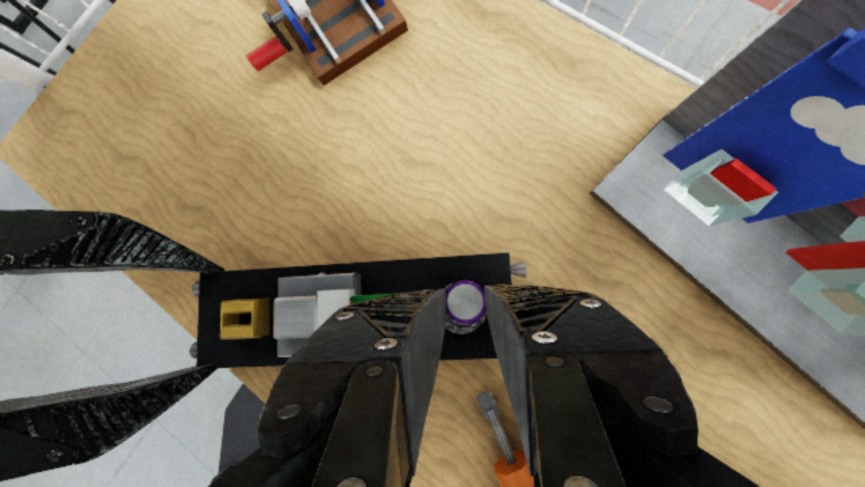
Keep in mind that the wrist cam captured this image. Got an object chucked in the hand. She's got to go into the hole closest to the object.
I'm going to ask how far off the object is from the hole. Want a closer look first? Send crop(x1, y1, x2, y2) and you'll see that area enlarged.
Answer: crop(380, 220, 520, 360)
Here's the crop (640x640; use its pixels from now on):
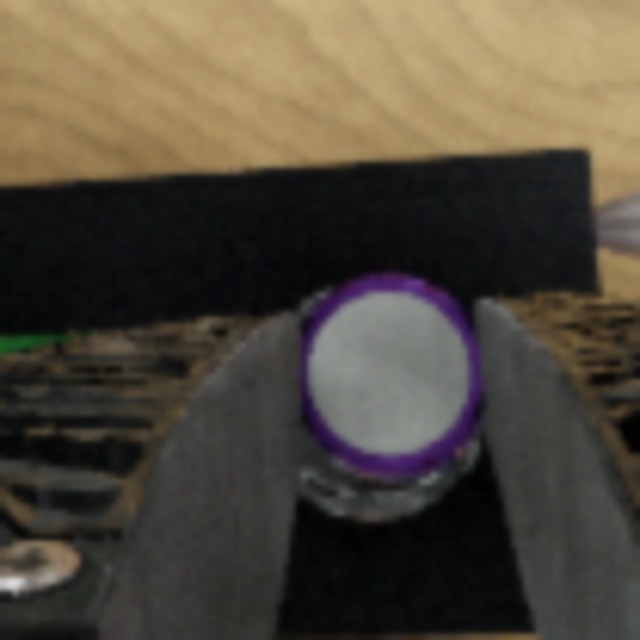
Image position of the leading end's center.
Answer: (391, 386)
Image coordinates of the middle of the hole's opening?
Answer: (370, 400)
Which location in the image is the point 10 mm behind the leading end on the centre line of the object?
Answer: (388, 372)
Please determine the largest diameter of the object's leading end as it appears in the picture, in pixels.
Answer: 189
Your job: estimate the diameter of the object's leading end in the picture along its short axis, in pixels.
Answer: 184
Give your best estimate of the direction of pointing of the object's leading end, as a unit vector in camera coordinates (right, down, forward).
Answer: [0.12, 0.30, 0.94]
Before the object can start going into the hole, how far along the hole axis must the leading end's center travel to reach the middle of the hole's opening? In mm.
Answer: Can't tell exactly when looking along the axis: roughly 0 to 17 mm. A side view would settle it.
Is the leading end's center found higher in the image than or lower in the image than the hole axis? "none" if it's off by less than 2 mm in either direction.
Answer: none
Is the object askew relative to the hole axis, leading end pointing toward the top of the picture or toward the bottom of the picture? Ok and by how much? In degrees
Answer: 11° down
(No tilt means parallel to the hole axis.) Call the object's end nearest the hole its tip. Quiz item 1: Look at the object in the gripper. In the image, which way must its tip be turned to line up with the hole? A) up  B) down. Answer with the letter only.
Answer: A
